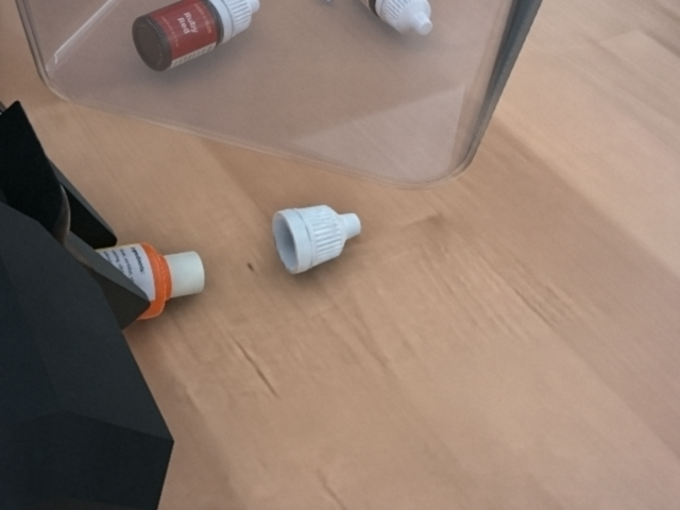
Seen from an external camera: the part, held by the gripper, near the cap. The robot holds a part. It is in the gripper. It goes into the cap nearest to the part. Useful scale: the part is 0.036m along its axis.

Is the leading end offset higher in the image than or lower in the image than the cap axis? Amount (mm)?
lower, 1 mm
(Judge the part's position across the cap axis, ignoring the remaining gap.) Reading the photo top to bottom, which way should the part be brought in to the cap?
Toward the top
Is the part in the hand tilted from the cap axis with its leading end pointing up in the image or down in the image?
down
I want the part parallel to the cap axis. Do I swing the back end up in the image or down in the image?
down
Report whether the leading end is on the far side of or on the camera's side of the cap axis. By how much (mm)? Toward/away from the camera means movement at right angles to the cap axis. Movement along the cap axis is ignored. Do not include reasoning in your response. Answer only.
far side, 3 mm
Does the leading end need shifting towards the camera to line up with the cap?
yes
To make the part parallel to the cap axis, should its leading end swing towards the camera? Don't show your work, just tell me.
yes
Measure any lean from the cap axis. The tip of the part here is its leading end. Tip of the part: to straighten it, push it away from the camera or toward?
Toward
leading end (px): (196, 271)
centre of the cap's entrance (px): (284, 243)
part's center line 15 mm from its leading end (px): (140, 281)
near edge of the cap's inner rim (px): (293, 240)
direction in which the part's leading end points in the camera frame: [0.85, -0.15, 0.51]
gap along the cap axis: 24 mm
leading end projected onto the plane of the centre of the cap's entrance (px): (281, 247)
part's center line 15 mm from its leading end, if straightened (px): (139, 287)
